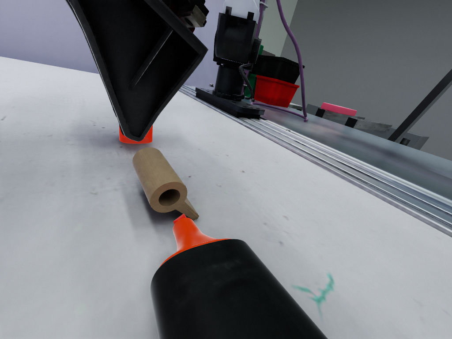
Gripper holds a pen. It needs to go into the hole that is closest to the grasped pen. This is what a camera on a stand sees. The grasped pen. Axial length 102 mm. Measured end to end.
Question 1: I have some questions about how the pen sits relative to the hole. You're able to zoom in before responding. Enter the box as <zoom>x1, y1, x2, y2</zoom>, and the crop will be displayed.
<zoom>110, 140, 250, 280</zoom>
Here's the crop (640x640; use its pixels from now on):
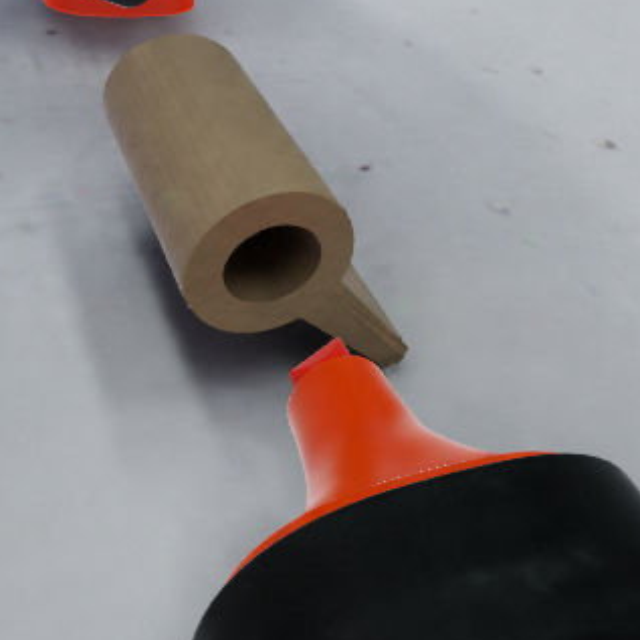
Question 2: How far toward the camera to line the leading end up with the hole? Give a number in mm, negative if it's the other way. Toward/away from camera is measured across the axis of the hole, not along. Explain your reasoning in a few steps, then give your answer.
Leading end at [316, 355], hole at [273, 264]
Gap along the axis ≈ 10.9 mm
Pushed straight in, it lands at [273, 278]
Its miss has a component of 12.3 px away from the camera
Scale that way ≈ 7.7 px/mm
Offset = 12.3 / 7.7 = 1.6 mm
Final answer: 1.6
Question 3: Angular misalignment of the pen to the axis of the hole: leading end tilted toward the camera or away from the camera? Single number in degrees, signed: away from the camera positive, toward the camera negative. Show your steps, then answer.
If it were straight, the pen would be seen about 49° from end-on
It's seen about 35° from end-on
Its tail end leans 49 - 35 = 14° toward the camera, so its leading end points away from the camera
Final answer: 14
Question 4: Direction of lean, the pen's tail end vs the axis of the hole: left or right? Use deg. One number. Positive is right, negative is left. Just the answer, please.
-1
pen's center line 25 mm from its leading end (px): [425, 562]
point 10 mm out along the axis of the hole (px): [313, 333]
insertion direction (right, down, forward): [-0.55, -0.49, 0.68]
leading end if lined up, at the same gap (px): [317, 340]
